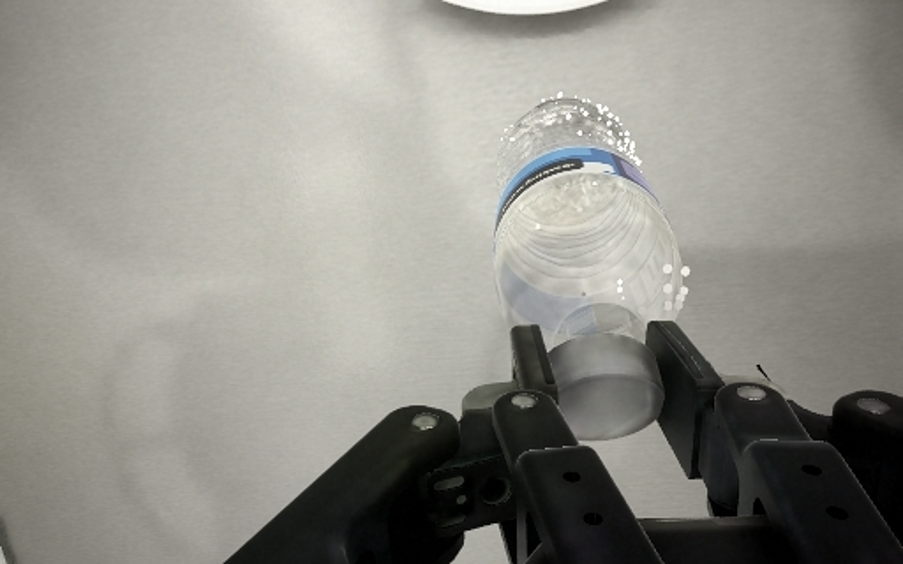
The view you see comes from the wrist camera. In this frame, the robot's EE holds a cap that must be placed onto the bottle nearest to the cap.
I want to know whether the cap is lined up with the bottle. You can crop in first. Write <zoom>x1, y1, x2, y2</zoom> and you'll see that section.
<zoom>480, 230, 680, 430</zoom>
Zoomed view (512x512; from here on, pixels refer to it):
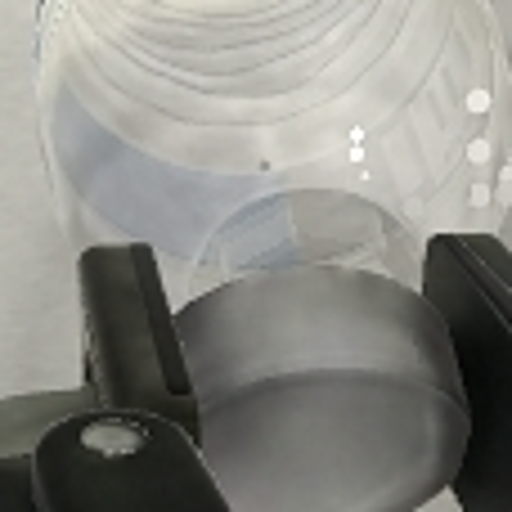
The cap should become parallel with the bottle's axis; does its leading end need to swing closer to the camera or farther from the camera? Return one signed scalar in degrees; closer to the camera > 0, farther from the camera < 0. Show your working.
If it were straight, the cap would be seen about 34° from end-on
It's seen about 55° from end-on
Its rear end leans 55 - 34 = 21° farther from the camera, so its leading end points closer to the camera
=> -21
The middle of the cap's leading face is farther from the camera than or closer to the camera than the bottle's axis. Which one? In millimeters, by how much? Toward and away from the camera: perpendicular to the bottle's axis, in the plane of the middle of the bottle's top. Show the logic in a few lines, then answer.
Leading end at (292, 357), bottle at (316, 335)
Gap along the axis ≈ 10.5 mm
Pushed straight on, it lands at (281, 299)
Its miss has a component of 40.7 px closer to the camera
Scale that way ≈ 8.26 px/mm
Offset = 40.7 / 8.26 = 4.9 mm
=> Closer, 4.9 mm
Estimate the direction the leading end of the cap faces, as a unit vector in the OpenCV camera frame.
[-0.01, -0.73, 0.69]
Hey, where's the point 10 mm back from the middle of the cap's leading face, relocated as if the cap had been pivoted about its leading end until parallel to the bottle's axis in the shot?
(303, 418)
